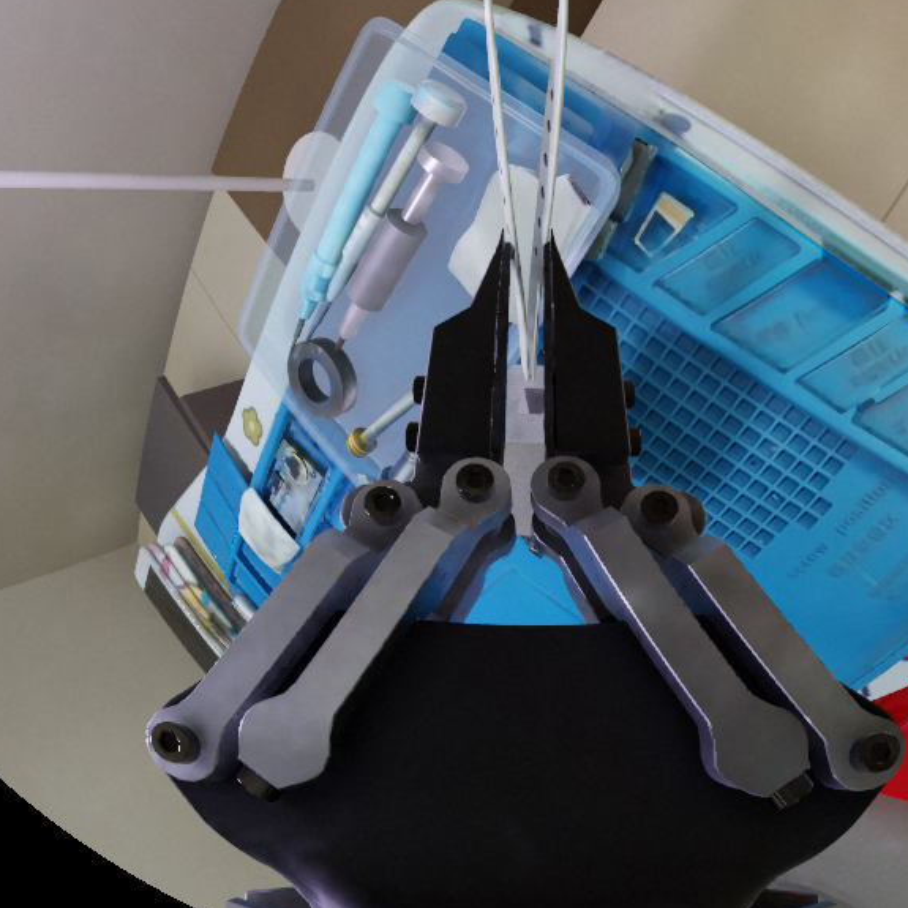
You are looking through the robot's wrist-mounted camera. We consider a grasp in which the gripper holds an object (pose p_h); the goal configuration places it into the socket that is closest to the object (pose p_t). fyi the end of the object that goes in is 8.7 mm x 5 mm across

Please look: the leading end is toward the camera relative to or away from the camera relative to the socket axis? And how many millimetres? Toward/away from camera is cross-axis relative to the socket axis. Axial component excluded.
0.0 mm
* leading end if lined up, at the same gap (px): (527, 370)

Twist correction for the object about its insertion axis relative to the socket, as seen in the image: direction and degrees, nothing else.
clockwise 23°

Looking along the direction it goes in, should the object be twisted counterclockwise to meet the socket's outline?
No.

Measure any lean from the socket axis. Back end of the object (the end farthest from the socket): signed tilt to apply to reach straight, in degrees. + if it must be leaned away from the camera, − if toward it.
10°

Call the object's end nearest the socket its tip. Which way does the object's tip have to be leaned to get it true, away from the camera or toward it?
Toward
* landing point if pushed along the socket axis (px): (533, 400)

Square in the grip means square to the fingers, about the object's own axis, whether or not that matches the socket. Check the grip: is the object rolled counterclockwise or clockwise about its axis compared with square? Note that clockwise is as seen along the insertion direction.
counterclockwise
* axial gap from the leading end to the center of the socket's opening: 11.6 mm
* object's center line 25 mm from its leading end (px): (527, 305)
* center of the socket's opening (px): (533, 400)
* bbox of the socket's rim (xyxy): [516, 387, 549, 414]

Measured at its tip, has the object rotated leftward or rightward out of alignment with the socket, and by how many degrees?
Leftward, 6°

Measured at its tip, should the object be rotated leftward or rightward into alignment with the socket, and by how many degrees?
Rightward, 6°
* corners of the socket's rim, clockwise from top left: (524, 387), (549, 388), (542, 414), (516, 413)
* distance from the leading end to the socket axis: 0.3 mm
